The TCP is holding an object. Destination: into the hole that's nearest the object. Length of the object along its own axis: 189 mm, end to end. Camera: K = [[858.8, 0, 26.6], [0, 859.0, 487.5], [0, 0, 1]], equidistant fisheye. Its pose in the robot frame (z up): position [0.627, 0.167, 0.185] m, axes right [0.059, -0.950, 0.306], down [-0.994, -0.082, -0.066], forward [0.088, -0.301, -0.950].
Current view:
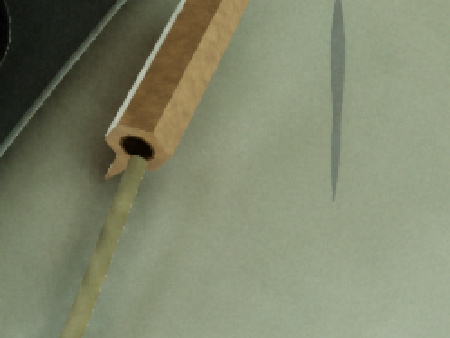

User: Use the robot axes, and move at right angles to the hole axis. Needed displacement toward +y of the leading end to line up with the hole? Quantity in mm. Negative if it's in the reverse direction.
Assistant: 1.5
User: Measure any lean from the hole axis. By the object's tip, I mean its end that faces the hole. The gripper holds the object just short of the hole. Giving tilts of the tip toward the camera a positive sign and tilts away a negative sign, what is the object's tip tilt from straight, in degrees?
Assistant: +5°
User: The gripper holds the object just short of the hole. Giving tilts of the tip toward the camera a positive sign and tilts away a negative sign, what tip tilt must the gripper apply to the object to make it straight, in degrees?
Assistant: -5°
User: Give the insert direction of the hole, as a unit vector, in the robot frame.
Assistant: [0.92, -0.39, 0.00]
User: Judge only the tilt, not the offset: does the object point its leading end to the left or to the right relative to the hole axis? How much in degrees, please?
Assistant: Left, 6 deg
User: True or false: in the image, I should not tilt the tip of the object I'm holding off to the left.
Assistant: True
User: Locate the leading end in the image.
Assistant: (138, 160)
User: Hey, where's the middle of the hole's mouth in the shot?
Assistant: (137, 148)
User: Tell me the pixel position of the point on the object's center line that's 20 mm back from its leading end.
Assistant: (111, 232)
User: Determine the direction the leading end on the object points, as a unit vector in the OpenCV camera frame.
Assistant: [0.35, -0.93, 0.11]
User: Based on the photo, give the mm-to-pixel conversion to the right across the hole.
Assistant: 4.3
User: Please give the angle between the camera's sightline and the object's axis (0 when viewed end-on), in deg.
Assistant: 60 deg
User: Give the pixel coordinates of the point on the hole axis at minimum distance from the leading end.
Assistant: (132, 156)
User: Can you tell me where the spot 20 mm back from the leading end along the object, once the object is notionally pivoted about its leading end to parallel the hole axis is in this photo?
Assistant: (104, 226)
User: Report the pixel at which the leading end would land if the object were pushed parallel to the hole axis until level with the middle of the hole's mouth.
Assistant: (142, 152)
